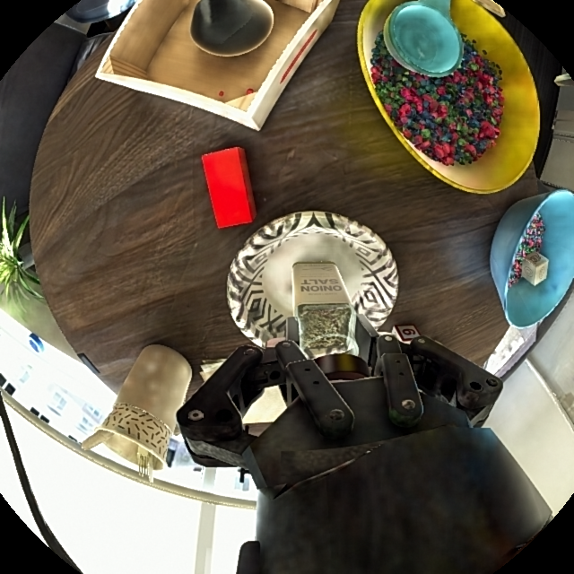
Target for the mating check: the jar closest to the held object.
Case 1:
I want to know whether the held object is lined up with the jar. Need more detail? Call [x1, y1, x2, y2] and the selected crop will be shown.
[290, 330, 390, 430]
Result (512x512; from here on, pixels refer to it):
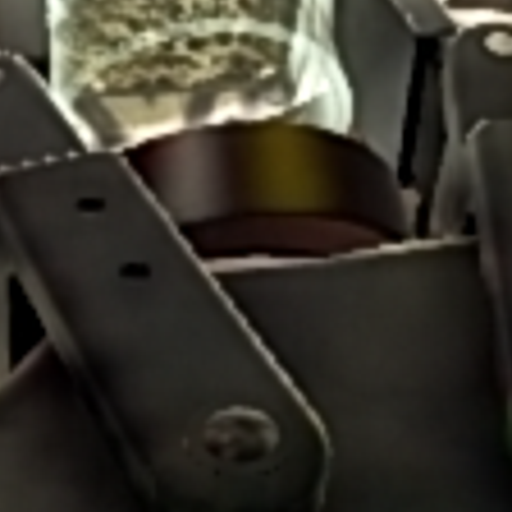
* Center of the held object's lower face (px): (220, 239)
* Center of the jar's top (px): (200, 136)
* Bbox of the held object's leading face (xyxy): [32, 118, 403, 335]
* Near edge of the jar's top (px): (178, 21)
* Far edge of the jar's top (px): (217, 231)
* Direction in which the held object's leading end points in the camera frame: [0.01, -0.56, 0.83]
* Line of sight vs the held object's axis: 56 degrees
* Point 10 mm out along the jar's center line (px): (211, 196)
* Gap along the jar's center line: 14 mm
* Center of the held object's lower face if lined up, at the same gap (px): (216, 224)
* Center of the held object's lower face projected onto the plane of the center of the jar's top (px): (203, 152)

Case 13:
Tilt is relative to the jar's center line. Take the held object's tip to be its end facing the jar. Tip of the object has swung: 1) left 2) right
2

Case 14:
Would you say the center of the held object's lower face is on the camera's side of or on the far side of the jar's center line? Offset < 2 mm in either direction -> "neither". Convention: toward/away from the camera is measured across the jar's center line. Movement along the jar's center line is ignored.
Far side

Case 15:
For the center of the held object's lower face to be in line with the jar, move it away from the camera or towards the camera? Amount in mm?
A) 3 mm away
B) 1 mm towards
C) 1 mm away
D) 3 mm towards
D

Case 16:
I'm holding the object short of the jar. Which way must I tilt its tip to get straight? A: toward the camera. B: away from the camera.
B

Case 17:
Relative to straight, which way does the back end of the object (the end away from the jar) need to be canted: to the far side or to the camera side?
Camera side
